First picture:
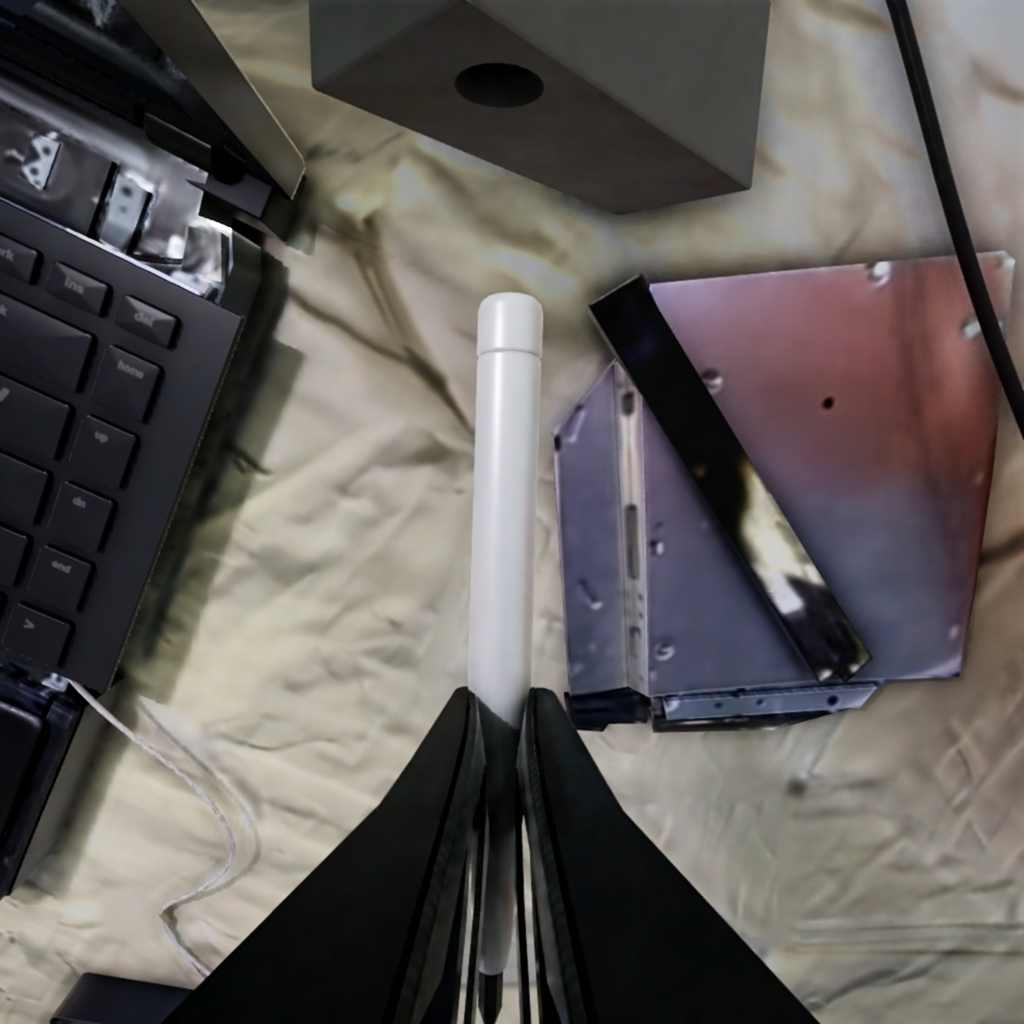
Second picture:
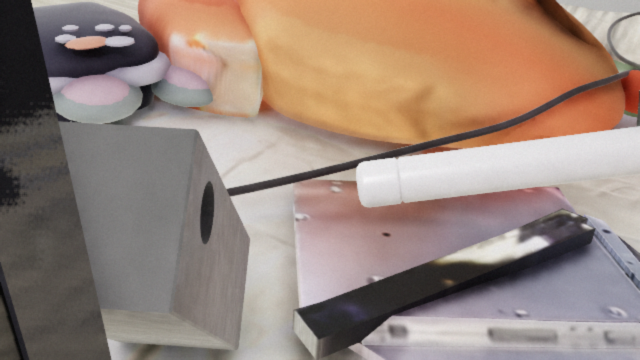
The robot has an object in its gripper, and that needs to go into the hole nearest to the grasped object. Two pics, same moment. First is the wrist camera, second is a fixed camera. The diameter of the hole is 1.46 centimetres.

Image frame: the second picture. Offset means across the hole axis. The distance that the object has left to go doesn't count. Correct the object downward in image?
Yes
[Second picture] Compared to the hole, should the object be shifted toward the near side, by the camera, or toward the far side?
Toward the far side, 1.3 mm.
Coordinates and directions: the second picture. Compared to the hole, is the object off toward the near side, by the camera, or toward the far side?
Toward the near side, 1.3 mm.
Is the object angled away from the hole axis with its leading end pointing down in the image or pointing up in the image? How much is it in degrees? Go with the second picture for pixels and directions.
Down, 10°
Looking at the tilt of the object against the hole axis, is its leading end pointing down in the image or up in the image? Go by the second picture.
Down
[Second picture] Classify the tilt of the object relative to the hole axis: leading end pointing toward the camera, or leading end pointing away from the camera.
Away
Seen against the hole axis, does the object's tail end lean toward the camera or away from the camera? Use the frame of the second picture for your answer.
Toward
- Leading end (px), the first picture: (511, 300)
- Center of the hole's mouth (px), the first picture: (499, 87)
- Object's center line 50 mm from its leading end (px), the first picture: (501, 605)
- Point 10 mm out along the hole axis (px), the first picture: (497, 154)
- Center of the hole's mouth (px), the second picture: (207, 212)
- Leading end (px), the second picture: (358, 185)
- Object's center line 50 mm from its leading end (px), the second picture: (585, 157)
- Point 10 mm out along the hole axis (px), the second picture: (250, 215)
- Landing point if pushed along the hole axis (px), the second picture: (208, 176)
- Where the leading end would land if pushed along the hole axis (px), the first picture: (517, 61)
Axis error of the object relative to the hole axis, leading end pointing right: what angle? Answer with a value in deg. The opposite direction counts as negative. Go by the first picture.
0
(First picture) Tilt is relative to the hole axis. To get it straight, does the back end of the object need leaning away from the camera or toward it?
Away from the camera
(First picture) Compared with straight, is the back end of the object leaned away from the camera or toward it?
Toward the camera
